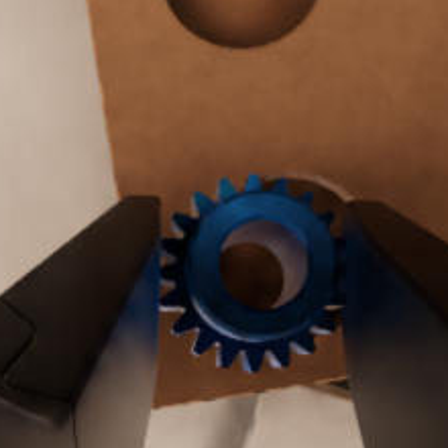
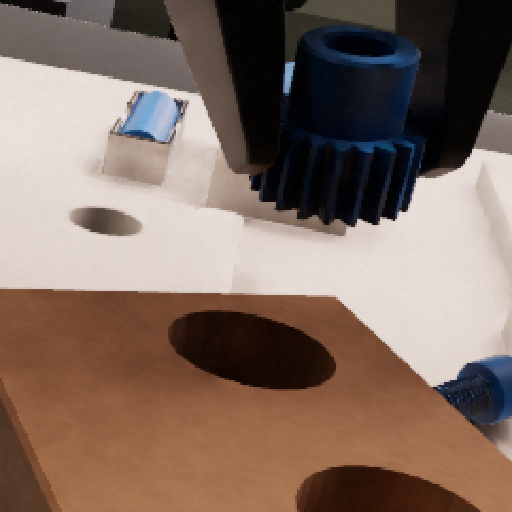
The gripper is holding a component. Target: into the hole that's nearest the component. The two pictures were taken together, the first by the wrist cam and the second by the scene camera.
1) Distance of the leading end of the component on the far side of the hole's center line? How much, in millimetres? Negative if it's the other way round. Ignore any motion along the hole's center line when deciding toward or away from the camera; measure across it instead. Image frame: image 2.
4.7

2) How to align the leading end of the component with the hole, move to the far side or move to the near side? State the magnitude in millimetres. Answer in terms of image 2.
4.7 mm to the near side

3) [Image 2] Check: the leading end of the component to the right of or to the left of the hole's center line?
Right

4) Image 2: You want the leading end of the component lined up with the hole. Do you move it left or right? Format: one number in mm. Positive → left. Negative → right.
4.7

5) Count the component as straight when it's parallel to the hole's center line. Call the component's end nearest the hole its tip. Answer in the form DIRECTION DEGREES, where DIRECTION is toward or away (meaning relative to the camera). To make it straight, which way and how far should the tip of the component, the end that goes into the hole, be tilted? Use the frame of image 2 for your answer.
toward 7.5

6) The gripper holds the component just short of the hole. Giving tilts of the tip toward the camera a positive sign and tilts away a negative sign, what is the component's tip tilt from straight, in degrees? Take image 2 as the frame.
-7.5°

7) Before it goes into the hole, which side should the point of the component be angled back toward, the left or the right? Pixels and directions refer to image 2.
It should be angled back toward the left.

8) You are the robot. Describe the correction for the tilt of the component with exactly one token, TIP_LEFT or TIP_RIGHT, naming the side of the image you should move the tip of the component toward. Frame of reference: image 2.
TIP_LEFT
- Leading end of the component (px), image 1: (247, 279)
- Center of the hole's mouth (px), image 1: (291, 256)
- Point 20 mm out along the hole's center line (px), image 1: (296, 256)
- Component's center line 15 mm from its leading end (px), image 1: (258, 268)
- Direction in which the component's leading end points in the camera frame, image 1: [0.00, 0.16, 0.99]
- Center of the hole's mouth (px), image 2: (250, 348)
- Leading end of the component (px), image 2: (328, 190)
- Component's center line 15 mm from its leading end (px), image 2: (351, 85)
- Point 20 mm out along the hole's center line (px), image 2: (284, 218)
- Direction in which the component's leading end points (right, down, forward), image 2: [-0.04, 0.82, 0.57]
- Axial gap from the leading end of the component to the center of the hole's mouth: 23.9 mm
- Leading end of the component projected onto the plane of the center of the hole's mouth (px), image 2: (286, 343)
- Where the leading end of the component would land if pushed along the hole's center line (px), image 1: (249, 274)

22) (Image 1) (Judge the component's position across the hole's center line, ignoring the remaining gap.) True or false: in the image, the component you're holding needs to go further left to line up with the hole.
False

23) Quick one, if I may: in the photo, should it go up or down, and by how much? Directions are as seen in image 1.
Up, 2.6 mm

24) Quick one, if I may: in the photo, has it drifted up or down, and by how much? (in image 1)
Down, 2.6 mm

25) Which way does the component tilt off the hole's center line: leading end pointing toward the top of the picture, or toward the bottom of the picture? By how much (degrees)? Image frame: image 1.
5.9° down

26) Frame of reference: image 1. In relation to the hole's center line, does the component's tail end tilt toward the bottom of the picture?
No
